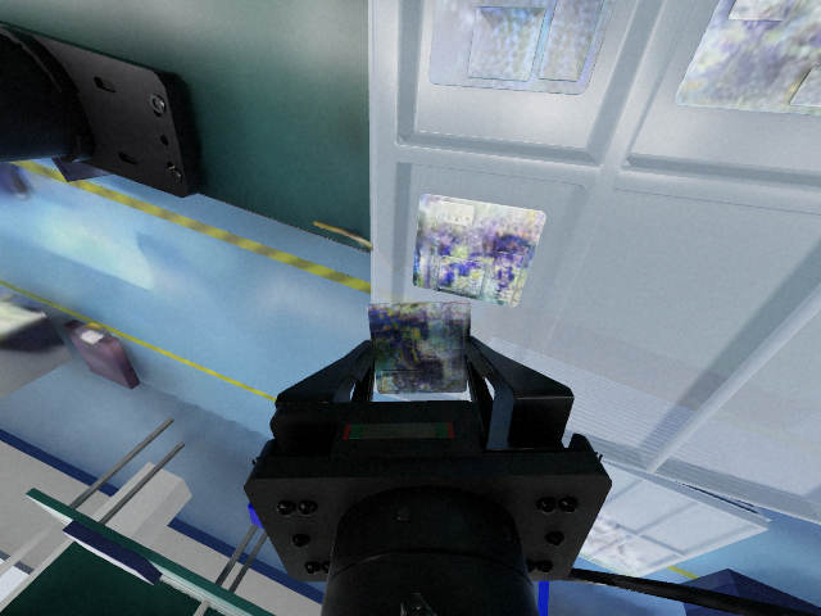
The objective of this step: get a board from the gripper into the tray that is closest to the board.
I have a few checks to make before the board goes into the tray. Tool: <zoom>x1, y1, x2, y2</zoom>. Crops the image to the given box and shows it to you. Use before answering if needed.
<zoom>110, 20, 600, 510</zoom>
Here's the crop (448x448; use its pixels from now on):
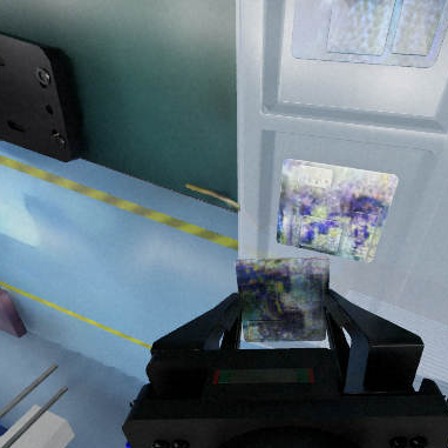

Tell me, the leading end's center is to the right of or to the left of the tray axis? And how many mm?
left, 15.3 mm

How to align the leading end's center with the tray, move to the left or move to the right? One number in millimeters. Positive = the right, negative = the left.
15.3

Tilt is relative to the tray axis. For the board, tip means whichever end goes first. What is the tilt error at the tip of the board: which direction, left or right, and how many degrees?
Left, 15°

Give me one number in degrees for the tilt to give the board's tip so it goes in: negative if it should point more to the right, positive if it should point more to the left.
-15°

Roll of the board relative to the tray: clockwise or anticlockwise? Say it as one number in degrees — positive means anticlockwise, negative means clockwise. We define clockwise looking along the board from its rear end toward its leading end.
7

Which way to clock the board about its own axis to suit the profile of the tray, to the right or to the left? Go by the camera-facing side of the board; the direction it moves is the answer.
right

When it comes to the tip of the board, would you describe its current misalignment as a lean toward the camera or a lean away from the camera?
Away

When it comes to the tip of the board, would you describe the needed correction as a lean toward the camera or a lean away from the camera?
Toward

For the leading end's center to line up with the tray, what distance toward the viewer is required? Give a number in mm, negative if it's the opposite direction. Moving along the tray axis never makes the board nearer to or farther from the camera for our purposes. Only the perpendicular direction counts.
16.7

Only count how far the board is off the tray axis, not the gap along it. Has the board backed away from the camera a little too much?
Yes

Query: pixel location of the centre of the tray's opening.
(317, 276)

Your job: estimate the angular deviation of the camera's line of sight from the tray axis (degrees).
36°

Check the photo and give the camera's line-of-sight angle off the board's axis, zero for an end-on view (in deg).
36°

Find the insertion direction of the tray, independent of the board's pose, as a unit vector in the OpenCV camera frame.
[0.29, -0.53, 0.80]

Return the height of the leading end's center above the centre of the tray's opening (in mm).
17.7 mm

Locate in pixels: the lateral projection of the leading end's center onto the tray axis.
(313, 292)

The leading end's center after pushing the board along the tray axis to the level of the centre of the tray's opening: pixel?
(290, 286)
